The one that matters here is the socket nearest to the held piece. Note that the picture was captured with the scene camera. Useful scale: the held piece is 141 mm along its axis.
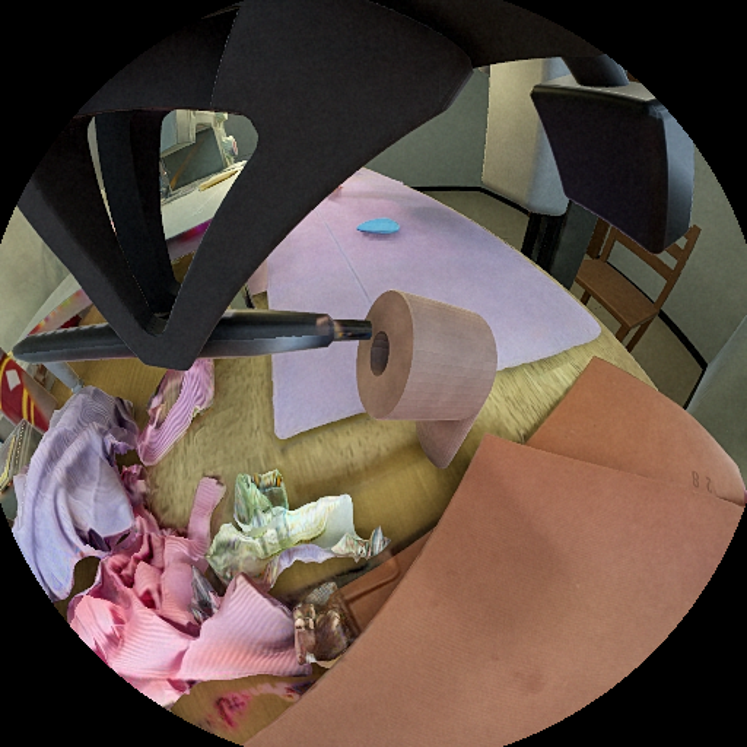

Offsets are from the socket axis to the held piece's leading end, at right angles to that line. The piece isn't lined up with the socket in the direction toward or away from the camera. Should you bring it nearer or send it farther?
Farther
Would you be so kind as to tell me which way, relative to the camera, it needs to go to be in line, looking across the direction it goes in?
Away from the camera
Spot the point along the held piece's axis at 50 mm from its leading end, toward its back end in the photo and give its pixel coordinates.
(186, 333)
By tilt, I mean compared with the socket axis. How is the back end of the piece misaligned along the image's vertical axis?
Tilted down
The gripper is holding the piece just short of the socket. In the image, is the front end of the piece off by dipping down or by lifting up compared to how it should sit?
up
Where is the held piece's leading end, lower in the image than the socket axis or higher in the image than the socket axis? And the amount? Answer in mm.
Higher, 6.1 mm
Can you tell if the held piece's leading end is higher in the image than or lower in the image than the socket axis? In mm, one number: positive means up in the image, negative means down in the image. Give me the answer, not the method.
6.1
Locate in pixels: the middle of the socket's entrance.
(379, 353)
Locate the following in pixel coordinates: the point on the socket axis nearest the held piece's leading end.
(363, 351)
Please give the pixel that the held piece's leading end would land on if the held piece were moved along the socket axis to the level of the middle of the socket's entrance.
(385, 332)
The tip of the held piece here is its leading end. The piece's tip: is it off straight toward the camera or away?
Toward, by 7°.
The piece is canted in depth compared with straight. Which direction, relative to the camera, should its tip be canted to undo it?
Away from the camera
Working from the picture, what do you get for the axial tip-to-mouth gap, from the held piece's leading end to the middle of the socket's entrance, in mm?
4.9 mm
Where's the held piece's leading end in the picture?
(369, 330)
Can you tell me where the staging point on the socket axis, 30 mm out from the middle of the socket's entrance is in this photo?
(272, 340)
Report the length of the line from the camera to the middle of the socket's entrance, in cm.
7.8 cm
